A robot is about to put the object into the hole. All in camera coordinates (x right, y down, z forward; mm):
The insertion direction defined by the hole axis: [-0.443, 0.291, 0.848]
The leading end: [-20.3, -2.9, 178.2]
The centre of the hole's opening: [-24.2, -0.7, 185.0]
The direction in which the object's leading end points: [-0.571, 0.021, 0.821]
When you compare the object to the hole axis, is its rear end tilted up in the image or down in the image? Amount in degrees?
down, 14°
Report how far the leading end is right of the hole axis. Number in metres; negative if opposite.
0.0003
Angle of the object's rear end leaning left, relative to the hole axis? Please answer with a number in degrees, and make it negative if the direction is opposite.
-10
